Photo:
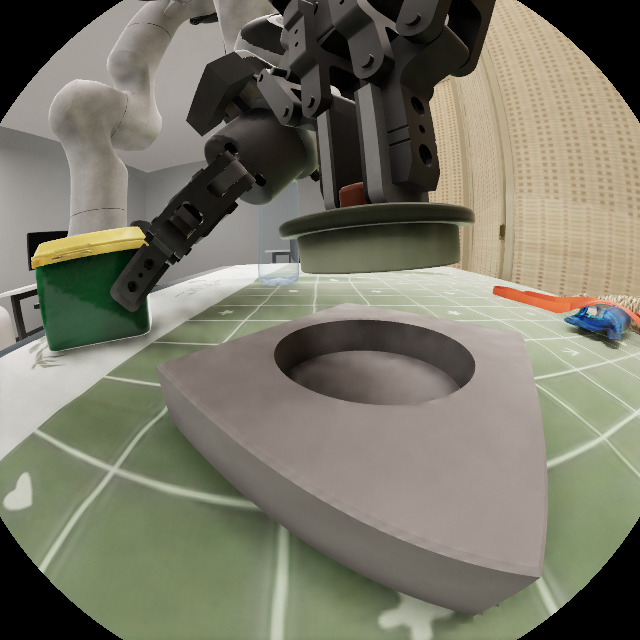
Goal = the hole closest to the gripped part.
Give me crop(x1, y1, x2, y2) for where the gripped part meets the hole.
crop(190, 170, 540, 520)
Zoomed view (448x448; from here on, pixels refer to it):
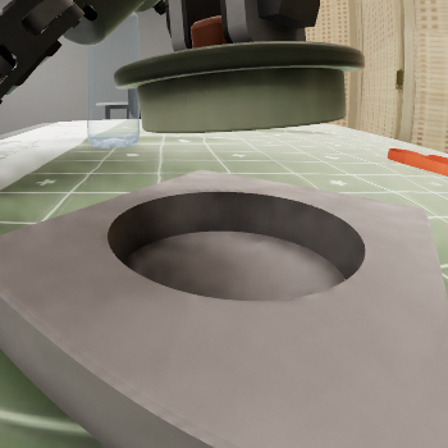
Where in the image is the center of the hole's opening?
(237, 227)
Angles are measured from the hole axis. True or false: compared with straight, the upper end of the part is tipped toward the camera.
True
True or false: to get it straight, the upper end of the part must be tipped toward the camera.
False
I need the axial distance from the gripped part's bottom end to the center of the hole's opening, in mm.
26
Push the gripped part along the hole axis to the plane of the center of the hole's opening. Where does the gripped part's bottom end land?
(239, 219)
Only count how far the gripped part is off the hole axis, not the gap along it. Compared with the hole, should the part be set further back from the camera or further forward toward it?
Further forward
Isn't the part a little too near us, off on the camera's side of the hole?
No
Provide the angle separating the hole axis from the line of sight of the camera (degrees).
68.1
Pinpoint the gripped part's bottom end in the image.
(244, 118)
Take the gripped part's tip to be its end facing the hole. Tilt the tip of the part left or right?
Left
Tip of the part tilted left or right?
Right
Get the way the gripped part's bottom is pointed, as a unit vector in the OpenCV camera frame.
[0.12, 0.95, 0.28]
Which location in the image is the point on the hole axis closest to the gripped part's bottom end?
(243, 120)
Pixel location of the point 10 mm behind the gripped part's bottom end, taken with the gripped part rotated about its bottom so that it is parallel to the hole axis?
(244, 77)
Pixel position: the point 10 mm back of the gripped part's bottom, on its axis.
(240, 77)
